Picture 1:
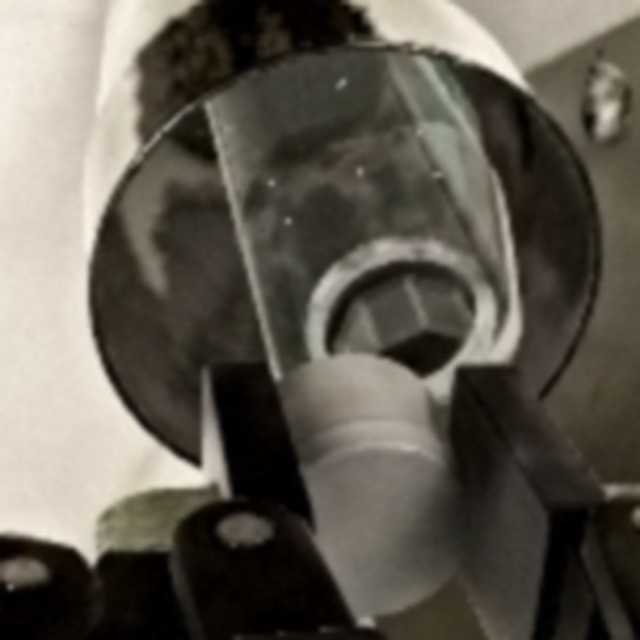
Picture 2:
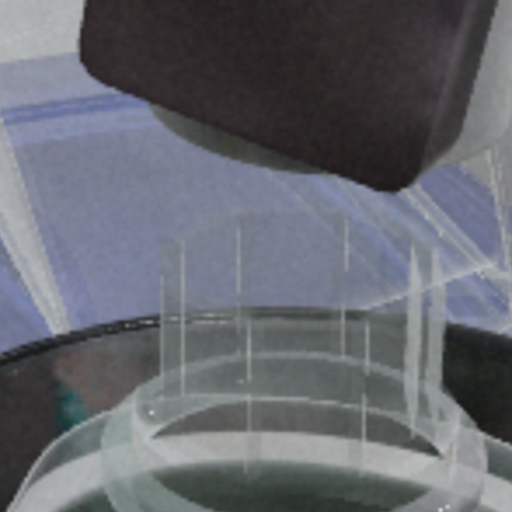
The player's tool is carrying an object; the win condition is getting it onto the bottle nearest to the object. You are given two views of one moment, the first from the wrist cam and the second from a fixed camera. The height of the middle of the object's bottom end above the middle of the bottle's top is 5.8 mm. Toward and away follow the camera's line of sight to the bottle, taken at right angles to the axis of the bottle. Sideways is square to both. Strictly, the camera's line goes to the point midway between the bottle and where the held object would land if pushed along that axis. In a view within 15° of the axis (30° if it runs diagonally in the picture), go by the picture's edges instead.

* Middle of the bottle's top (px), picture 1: (424, 385)
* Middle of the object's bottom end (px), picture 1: (342, 437)
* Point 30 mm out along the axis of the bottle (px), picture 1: (485, 547)
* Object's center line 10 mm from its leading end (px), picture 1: (356, 489)
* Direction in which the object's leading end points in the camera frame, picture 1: [-0.01, -0.53, 0.85]
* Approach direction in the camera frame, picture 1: [-0.03, -0.55, 0.83]
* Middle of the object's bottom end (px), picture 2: (327, 103)
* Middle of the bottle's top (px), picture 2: (301, 263)
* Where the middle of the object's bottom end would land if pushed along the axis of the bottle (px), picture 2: (324, 187)
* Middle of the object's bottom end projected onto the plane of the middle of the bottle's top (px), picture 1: (334, 409)
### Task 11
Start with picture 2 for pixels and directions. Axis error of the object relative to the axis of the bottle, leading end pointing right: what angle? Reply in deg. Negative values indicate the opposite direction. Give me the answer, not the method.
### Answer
-2
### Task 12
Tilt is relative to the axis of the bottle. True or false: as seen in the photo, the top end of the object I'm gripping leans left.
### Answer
False
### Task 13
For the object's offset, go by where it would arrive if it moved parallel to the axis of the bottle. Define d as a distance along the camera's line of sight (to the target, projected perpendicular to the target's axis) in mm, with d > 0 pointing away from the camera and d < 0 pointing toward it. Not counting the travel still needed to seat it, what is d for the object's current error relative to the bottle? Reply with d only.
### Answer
11.0
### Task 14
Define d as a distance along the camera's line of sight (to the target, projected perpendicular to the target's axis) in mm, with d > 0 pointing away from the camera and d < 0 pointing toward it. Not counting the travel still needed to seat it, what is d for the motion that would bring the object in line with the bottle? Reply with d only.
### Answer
-11.0
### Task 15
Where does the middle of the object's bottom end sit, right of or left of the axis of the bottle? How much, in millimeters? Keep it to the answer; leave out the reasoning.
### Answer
1.2 mm right
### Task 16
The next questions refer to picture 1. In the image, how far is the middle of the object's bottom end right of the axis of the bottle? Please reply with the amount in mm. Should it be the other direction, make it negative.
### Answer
-11.1
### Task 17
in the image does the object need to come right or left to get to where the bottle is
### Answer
right
